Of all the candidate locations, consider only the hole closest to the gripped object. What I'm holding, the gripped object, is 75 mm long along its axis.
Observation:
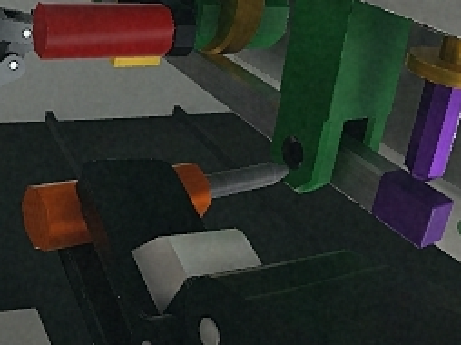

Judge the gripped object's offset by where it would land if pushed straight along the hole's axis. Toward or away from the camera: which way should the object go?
Away from the camera
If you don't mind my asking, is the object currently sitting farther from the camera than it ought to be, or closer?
closer
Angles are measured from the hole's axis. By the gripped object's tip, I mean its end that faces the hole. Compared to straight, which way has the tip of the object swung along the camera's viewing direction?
Away from the camera
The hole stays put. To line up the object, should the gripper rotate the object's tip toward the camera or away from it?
Rotate the tip 9° toward the camera.
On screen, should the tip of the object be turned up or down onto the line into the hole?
down
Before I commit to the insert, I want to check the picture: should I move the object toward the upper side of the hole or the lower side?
Move it toward the upper side in the picture.
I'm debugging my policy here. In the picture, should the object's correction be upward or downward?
Upward
